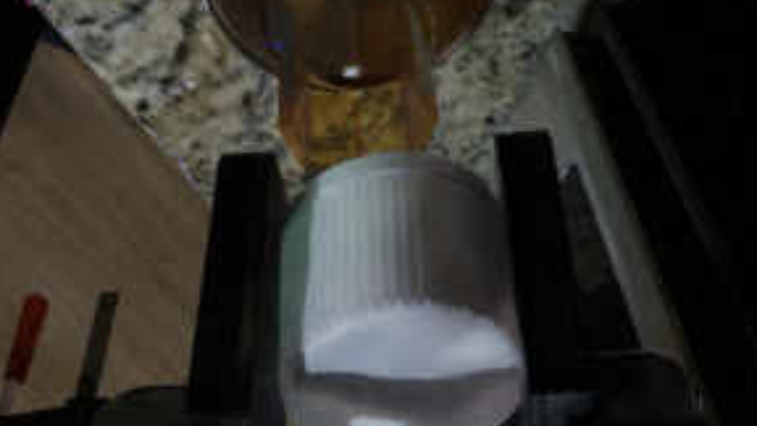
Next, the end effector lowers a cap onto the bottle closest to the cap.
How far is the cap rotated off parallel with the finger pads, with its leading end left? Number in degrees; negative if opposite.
4
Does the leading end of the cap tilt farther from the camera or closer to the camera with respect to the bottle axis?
Closer
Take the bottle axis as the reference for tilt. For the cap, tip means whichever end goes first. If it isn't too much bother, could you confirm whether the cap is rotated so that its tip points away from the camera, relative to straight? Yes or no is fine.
No
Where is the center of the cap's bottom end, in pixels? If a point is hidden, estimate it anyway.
(392, 232)
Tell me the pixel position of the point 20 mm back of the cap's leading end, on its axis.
(406, 358)
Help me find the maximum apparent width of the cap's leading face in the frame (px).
220 px
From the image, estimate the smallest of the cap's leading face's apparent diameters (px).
152 px
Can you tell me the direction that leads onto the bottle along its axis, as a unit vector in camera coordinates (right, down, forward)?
[-0.10, -0.53, 0.84]
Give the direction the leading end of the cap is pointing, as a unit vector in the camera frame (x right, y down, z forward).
[-0.10, -0.57, 0.82]
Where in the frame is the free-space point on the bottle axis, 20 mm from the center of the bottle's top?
(366, 215)
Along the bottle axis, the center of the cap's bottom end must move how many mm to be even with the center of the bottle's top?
24.6 mm
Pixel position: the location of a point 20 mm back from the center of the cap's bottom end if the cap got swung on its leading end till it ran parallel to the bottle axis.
(405, 354)
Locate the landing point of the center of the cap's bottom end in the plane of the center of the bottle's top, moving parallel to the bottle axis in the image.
(379, 118)
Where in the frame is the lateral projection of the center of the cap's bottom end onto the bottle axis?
(368, 239)
